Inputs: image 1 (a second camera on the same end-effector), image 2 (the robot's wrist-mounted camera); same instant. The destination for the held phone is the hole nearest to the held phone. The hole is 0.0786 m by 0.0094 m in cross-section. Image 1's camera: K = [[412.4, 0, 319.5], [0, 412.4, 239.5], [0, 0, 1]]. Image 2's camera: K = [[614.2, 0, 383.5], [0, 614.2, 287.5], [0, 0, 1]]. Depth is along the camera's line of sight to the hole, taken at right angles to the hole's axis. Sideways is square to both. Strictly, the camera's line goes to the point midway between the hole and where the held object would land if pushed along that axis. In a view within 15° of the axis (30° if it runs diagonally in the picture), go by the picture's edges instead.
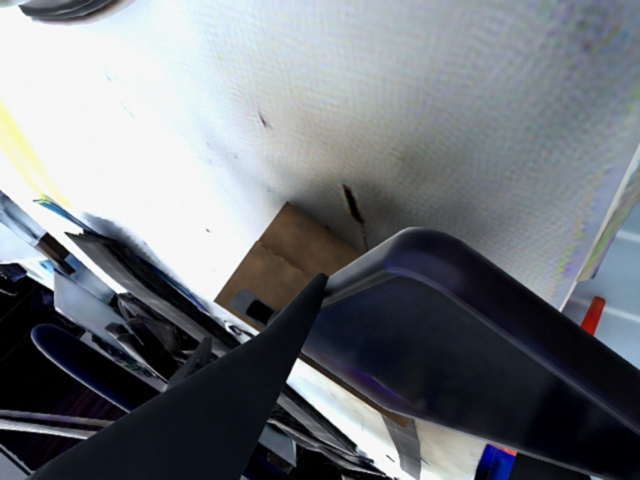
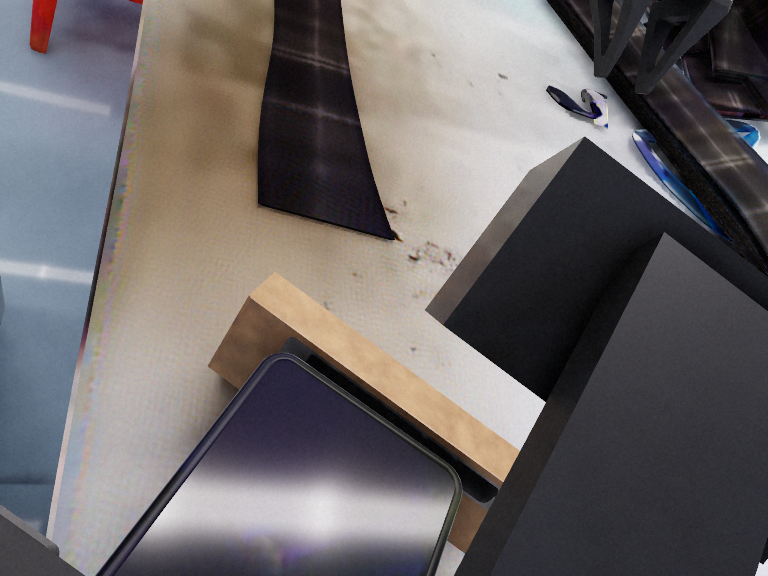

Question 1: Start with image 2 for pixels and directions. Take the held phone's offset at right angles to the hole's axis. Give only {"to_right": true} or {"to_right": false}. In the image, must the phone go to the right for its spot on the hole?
{"to_right": true}

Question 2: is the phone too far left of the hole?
yes

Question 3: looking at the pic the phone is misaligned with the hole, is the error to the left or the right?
to the left

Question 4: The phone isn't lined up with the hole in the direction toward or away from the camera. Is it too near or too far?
Too near

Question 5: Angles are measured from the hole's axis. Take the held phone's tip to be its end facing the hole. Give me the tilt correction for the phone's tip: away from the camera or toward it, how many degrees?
Away from the camera, 13°

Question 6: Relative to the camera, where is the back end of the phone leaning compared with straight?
Away from the camera
